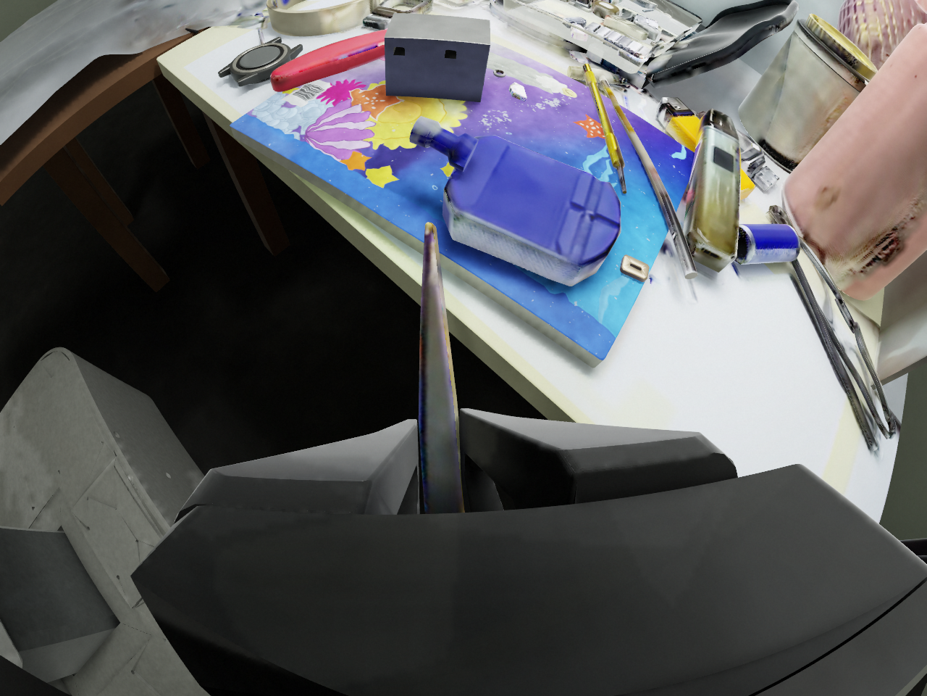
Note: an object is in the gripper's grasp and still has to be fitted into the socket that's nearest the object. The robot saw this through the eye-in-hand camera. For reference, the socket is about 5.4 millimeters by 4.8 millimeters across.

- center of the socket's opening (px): [450, 54]
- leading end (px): [430, 223]
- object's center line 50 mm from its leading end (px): [439, 398]
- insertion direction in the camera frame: [0.03, -0.93, 0.37]
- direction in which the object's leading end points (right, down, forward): [-0.06, -0.99, 0.13]
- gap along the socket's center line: 111.1 mm
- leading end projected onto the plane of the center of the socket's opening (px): [450, 42]
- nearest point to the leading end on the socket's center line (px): [431, 237]

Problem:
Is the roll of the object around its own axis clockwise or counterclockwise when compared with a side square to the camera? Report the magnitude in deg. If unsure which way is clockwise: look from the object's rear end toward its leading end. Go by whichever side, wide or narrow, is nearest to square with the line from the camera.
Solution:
Unclear from this view: somewhere between 6° clockwise and 25° counterclockwise. A closer look or another angle would help.

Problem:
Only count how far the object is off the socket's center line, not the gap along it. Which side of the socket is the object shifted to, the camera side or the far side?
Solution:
The camera side, 6.8 mm.

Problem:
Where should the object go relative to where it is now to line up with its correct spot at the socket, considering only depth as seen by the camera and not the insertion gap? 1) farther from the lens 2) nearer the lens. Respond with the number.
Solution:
1

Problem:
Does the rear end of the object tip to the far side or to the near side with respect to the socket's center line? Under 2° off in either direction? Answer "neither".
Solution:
far side

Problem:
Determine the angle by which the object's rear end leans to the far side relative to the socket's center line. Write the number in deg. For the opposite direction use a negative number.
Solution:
13

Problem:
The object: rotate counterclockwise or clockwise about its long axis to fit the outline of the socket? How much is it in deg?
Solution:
Unclear from this view: probably between 43° clockwise and 12° clockwise. A closer look or another angle would help.

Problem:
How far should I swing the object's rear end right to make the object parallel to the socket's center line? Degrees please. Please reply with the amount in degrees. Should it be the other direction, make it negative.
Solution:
-7

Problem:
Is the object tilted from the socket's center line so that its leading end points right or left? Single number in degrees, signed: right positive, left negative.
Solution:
-7

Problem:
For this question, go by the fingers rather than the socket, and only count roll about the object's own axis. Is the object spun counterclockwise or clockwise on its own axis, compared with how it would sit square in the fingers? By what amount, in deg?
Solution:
Unclear from this view: somewhere between 2° clockwise and 30° counterclockwise. I'd look again from closer, or from another side.
